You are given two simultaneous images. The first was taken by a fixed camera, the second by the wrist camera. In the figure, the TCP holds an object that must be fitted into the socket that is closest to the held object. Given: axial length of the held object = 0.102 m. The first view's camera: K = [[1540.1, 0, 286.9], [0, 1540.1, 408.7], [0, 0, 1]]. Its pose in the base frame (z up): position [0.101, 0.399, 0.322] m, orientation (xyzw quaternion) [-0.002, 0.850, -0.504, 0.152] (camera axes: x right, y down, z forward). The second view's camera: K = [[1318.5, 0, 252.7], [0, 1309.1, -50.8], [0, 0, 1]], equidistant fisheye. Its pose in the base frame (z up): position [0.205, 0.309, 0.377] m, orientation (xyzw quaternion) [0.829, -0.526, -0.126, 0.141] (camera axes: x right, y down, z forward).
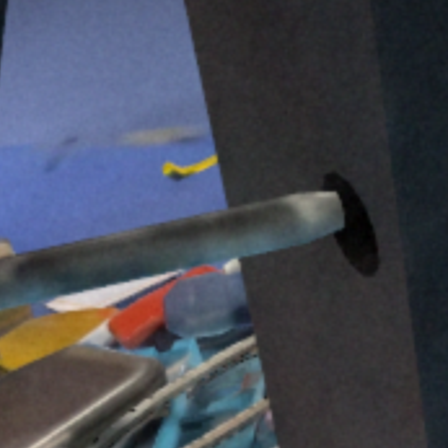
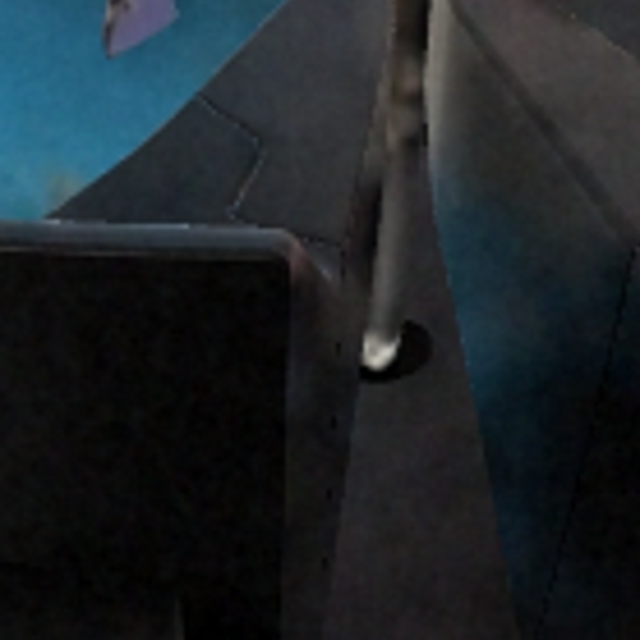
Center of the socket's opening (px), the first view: x=350, y=225
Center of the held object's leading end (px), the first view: x=339, y=209
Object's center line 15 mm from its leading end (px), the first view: x=180, y=248
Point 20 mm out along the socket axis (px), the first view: x=156, y=308
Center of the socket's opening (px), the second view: x=383, y=349
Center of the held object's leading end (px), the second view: x=375, y=356
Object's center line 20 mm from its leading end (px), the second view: x=390, y=201
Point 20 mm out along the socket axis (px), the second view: x=357, y=188
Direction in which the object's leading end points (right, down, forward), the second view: [-0.01, 0.89, 0.45]
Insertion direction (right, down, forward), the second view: [0.17, 0.92, 0.35]
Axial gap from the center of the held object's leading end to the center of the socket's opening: 1.0 mm
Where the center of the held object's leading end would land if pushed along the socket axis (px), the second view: x=376, y=364
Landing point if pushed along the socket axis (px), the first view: x=348, y=205

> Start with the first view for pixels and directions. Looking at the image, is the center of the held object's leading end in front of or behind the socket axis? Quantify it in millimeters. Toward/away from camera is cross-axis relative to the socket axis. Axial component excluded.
1.5 mm in front

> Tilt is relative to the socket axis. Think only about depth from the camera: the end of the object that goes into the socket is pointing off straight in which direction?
Toward the camera

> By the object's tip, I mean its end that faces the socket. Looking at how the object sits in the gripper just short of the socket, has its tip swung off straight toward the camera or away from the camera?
Its tip has swung 9° toward the camera.

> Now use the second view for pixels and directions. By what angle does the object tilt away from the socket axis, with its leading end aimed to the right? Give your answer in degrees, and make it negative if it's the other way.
-11

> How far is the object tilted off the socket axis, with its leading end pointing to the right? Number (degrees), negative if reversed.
-11
